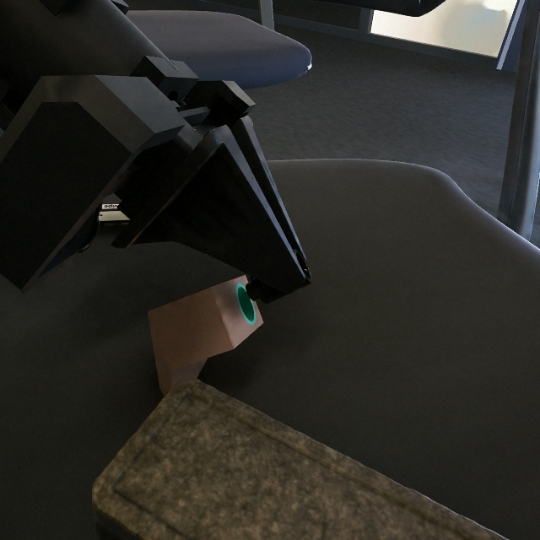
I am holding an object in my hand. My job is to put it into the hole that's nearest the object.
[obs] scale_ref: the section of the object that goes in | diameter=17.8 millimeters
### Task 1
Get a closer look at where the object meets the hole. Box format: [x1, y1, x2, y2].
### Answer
[170, 220, 330, 380]
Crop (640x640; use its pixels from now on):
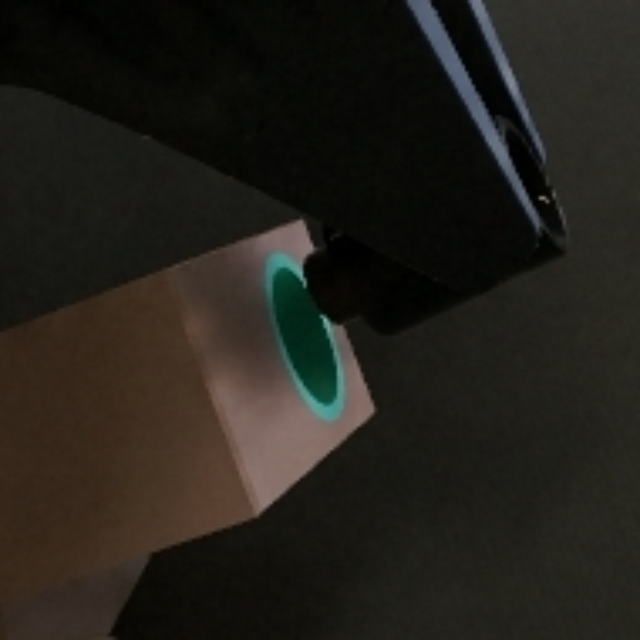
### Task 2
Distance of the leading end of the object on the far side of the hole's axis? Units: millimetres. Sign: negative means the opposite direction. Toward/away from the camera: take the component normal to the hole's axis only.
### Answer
-9
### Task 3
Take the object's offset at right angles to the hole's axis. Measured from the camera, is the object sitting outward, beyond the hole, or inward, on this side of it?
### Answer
Inward
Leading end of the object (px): (321, 292)
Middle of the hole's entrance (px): (305, 335)
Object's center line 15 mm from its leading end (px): (428, 238)
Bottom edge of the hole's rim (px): (330, 405)
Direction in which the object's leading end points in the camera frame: [-0.86, 0.44, 0.26]
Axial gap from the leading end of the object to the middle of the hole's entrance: 7 mm
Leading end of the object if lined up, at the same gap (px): (353, 318)
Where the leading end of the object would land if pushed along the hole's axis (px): (271, 310)
